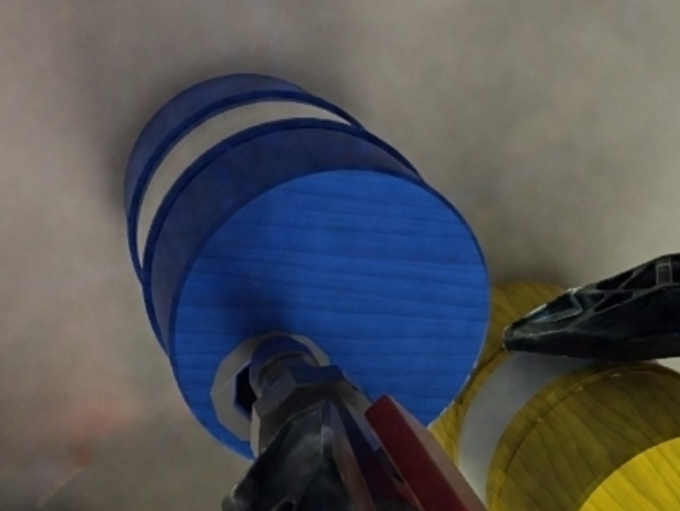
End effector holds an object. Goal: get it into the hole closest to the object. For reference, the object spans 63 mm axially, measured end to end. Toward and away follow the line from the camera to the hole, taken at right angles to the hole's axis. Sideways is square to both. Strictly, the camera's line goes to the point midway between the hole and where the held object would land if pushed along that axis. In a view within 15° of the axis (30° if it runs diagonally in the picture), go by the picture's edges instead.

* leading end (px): [276, 359]
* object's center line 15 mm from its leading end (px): [301, 404]
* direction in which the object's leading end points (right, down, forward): [-0.33, -0.44, 0.84]
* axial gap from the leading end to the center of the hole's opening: 2.2 mm
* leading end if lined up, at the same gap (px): [276, 394]
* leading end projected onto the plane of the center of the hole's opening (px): [273, 353]
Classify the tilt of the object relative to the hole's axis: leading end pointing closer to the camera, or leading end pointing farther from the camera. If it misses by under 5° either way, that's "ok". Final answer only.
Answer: closer
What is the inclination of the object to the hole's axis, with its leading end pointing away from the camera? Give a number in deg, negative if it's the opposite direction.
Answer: -6.0
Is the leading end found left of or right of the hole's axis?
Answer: right
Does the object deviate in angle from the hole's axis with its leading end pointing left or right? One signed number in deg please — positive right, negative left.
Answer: -0.7
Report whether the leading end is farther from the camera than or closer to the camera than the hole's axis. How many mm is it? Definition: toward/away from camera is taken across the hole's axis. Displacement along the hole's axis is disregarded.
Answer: closer, 6.3 mm
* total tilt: 6.1°
